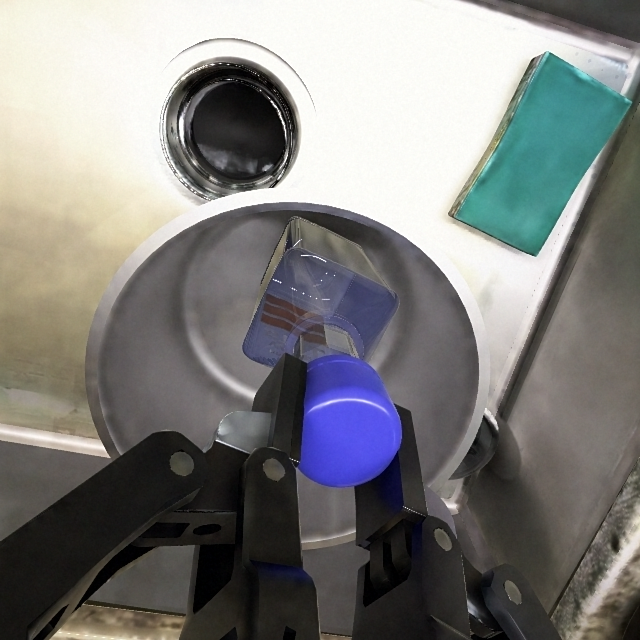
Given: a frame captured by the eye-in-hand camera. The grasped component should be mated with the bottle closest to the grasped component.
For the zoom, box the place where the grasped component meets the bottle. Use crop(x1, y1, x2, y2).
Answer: crop(210, 290, 430, 510)
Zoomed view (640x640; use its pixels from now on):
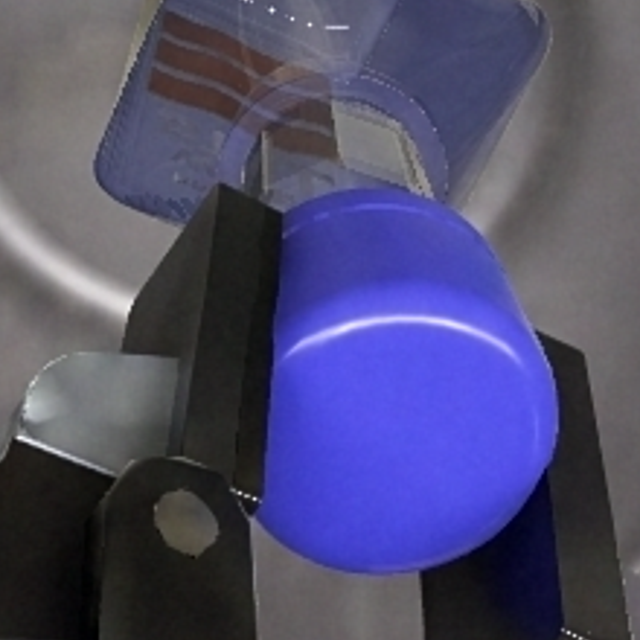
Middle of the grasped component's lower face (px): (363, 324)
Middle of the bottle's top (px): (342, 253)
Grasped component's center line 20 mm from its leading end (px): (395, 433)
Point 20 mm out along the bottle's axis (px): (355, 336)
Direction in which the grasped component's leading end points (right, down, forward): [-0.11, -0.32, 0.94]
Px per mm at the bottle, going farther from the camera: 7.3
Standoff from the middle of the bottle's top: 22.9 mm
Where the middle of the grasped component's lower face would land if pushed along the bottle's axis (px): (347, 230)
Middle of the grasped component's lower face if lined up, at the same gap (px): (357, 350)
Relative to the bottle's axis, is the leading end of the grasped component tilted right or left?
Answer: Left
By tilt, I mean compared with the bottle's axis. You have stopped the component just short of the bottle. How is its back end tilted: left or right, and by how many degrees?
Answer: Right, 4°
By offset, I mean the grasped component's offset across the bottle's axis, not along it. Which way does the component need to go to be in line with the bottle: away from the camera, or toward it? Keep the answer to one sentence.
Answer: It needs to go away from the camera.
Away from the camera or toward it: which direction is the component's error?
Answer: Toward the camera.
